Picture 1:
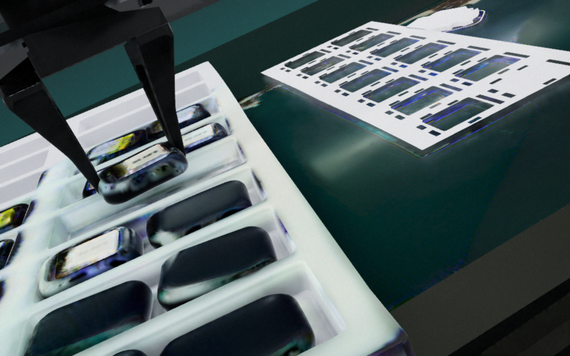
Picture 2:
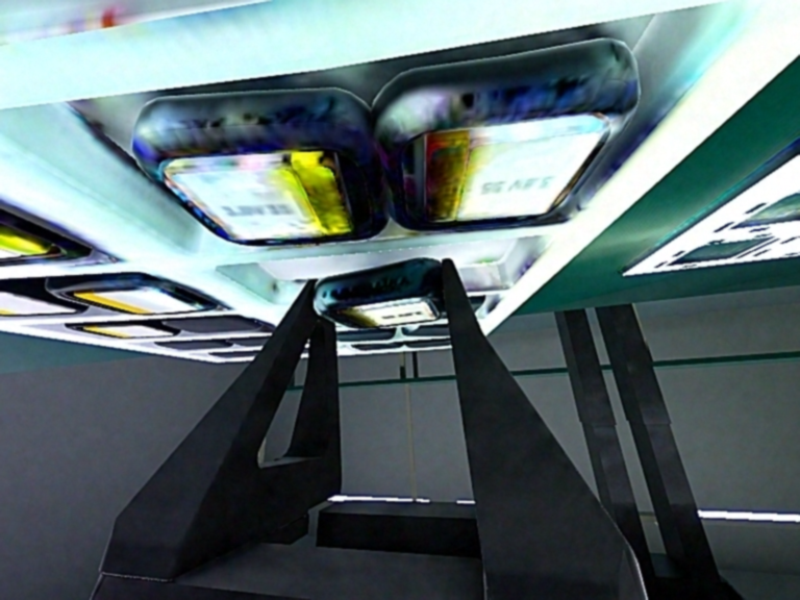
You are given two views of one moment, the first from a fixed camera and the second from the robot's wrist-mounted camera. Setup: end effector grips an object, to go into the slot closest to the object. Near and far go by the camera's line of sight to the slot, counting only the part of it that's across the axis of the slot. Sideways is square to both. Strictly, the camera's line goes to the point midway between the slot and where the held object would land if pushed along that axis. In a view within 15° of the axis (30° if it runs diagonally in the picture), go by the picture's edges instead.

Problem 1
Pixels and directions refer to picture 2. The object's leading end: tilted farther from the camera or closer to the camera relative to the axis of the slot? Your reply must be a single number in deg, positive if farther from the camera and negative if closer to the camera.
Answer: 1
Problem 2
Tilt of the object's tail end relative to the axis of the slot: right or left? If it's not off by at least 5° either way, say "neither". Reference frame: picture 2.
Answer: neither
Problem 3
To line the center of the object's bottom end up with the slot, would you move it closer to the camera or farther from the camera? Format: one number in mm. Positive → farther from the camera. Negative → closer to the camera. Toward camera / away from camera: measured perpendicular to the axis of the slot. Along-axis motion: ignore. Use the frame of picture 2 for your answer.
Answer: 3.7
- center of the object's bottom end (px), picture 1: [145, 182]
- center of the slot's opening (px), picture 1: [146, 189]
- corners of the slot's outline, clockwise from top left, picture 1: [53, 215], [233, 136], [248, 161], [46, 250]
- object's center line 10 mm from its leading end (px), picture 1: [138, 167]
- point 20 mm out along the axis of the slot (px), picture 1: [131, 159]
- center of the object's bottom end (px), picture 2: [384, 283]
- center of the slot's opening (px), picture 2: [383, 279]
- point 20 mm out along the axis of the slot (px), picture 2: [385, 327]
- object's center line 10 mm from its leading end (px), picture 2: [385, 307]
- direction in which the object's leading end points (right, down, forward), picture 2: [-0.05, -0.94, 0.32]
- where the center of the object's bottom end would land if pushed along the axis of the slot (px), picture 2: [384, 276]
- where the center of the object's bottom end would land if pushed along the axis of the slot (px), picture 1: [147, 186]
